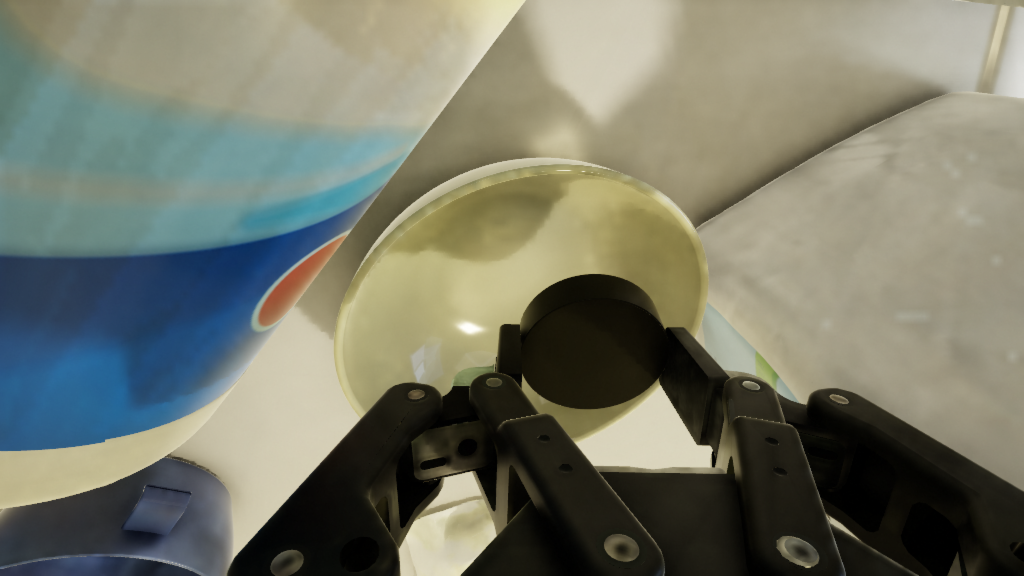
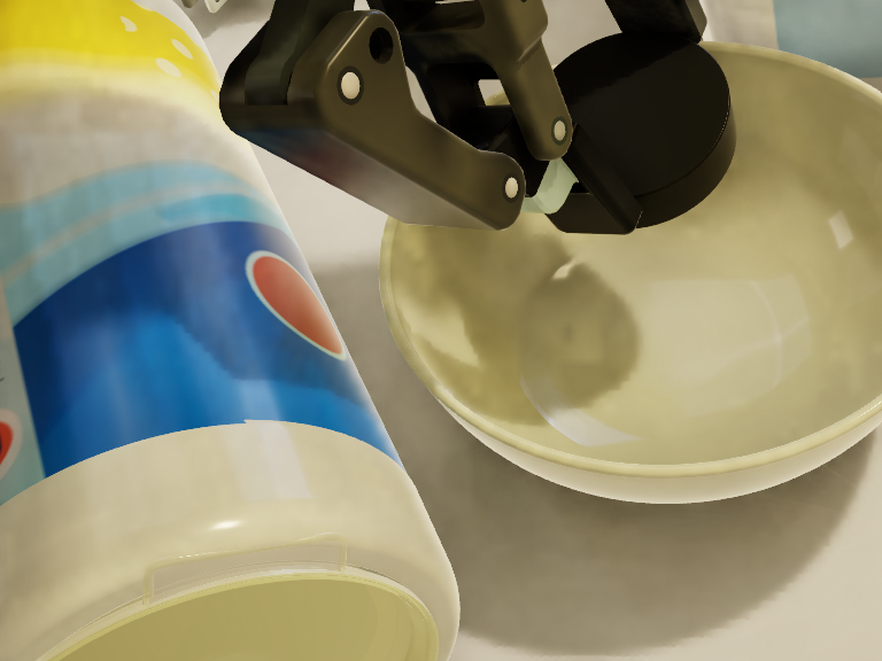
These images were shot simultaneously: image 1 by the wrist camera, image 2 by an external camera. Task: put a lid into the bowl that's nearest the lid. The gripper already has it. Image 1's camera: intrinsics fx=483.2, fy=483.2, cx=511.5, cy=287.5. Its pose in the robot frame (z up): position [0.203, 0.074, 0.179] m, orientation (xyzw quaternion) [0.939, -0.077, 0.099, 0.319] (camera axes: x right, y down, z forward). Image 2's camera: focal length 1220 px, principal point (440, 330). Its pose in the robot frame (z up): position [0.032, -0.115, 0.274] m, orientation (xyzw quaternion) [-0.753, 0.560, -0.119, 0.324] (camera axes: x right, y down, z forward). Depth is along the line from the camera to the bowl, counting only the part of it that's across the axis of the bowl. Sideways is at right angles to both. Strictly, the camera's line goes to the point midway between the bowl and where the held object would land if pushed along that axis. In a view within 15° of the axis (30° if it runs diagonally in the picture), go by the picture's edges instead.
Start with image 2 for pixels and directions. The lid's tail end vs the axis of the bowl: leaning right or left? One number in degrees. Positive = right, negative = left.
-7
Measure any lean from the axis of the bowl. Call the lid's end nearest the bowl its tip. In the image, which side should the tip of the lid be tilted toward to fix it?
Left
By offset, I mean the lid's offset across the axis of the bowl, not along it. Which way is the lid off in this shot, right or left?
It's off to the left.
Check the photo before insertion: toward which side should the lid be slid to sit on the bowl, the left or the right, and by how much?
The right, 4.3 mm
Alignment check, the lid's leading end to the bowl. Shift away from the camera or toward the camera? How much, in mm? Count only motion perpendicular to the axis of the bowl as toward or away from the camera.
Toward, 20.4 mm
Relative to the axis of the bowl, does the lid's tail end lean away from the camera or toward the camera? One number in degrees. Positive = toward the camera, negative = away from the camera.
12
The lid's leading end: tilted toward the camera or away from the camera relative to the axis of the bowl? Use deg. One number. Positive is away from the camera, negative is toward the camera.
12
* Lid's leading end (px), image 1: (588, 331)
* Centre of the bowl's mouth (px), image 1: (533, 346)
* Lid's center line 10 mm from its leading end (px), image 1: (592, 350)
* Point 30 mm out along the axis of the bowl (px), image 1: (558, 409)
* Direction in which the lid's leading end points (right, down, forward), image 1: [0.00, -0.57, 0.82]
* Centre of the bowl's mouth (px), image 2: (660, 227)
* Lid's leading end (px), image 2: (636, 145)
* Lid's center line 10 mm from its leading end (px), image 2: (629, 121)
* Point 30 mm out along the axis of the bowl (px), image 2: (654, 135)
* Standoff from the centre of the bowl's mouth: 8.8 mm
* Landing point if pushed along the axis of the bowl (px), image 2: (638, 170)
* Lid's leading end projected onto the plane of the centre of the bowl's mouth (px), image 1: (579, 315)
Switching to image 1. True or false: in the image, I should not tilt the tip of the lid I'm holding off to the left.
False
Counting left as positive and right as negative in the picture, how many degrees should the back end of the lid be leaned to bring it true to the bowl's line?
-12°
